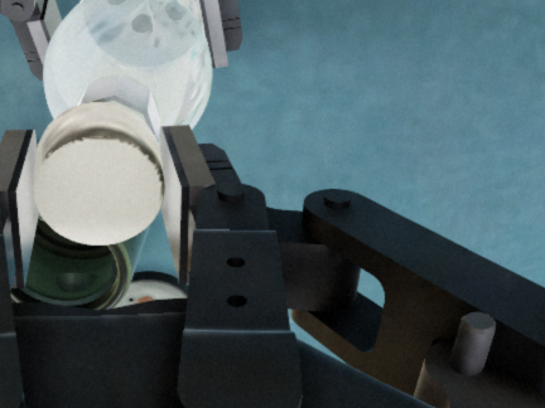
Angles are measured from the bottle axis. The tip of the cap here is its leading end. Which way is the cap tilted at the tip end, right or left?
Left
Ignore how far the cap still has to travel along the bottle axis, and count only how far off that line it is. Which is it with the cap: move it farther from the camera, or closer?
Move it farther from the camera, 2 mm.
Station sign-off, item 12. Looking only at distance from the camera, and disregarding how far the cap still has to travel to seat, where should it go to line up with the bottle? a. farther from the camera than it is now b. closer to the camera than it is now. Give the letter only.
a
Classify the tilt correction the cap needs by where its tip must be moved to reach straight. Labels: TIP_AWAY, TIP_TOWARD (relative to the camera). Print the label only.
TIP_TOWARD
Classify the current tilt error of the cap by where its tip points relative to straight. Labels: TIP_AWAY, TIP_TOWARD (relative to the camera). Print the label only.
TIP_AWAY
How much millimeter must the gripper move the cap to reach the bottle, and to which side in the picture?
2 mm to the right
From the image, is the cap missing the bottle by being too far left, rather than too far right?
Yes
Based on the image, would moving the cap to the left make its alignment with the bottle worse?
Yes
